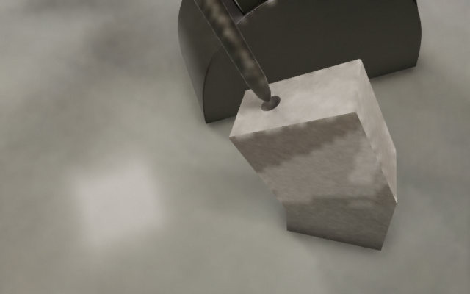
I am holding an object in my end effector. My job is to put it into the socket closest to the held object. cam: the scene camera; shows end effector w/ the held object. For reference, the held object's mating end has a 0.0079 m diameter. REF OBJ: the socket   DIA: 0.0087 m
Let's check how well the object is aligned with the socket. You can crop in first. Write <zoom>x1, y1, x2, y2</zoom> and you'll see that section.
<zoom>210, 30, 310, 130</zoom>
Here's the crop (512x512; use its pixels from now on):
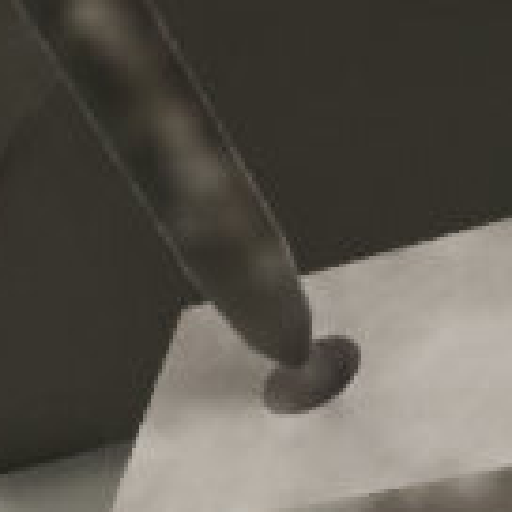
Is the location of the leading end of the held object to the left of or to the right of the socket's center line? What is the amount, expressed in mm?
Left, 0.1 mm
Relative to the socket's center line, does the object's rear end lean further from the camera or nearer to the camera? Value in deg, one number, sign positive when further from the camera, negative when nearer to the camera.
3
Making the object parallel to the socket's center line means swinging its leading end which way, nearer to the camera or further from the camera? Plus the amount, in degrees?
Further, 3 degrees
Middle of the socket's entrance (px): [311, 375]
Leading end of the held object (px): [301, 363]
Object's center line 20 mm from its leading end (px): [179, 161]
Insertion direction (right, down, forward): [0.51, 0.63, 0.59]
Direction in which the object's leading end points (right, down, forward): [0.50, 0.67, 0.55]
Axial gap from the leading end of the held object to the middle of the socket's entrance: 1.4 mm
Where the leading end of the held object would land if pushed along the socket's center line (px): [309, 375]
